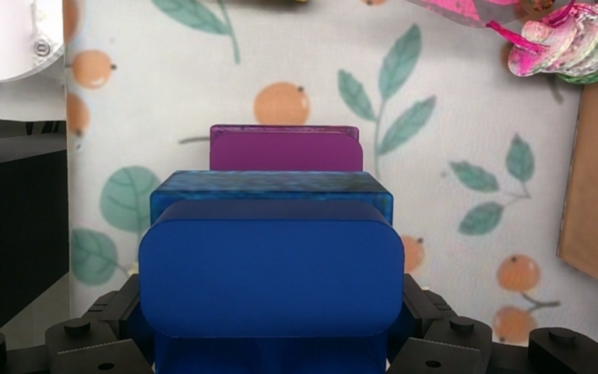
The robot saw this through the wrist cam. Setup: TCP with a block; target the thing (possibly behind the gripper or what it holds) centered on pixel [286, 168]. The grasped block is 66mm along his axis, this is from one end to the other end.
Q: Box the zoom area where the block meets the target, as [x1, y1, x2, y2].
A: [160, 30, 500, 370]
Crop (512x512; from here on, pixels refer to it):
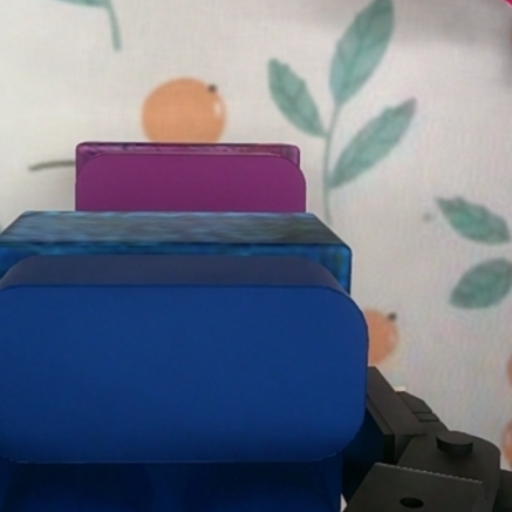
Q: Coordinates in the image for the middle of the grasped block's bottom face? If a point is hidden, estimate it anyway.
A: (169, 355)
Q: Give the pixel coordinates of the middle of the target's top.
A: (191, 208)
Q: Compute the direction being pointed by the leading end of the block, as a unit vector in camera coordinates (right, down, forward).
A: [-0.05, -0.18, 0.98]
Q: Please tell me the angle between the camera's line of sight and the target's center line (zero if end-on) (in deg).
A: 6
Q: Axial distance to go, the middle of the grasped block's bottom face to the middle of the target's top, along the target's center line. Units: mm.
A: Unclear when looking along the axis: roughly 25 to 47 mm. A look from the side would settle it.
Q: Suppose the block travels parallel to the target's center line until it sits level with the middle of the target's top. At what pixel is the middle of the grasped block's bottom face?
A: (167, 316)
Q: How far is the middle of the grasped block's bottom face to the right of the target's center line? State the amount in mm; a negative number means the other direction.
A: -6.4
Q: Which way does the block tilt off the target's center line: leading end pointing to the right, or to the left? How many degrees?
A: 1 degree right
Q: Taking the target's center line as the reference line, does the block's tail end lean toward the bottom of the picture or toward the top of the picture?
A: Down
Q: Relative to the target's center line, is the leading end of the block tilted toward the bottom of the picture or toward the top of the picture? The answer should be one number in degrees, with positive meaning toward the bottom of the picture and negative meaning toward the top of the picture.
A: -3
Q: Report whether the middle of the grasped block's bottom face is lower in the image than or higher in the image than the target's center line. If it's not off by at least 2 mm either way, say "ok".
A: Lower
